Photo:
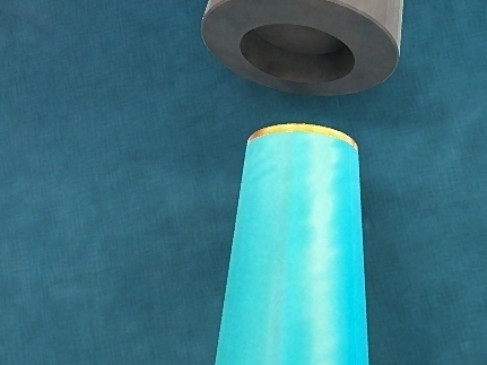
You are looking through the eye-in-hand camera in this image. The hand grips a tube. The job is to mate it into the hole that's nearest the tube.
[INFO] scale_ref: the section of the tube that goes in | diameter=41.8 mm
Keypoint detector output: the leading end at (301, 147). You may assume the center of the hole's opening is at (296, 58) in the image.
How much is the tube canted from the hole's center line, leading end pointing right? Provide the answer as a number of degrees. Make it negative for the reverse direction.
-6
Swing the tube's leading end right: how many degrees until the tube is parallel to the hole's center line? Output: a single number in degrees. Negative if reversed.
+6
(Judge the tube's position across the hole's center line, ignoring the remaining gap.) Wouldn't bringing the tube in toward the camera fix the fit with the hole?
Yes
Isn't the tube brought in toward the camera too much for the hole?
No
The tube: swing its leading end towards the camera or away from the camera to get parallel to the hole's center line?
towards
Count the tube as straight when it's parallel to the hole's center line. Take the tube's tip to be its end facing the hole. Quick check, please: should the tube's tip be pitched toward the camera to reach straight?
Yes
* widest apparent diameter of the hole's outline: 116 px
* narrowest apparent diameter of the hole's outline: 56 px
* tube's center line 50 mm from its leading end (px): (294, 301)
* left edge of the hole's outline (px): (240, 48)
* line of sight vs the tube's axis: 68°
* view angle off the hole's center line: 62°
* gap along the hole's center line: 3.4 cm
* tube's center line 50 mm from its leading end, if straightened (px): (277, 294)
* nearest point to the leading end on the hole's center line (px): (280, 139)
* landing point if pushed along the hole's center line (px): (314, 69)
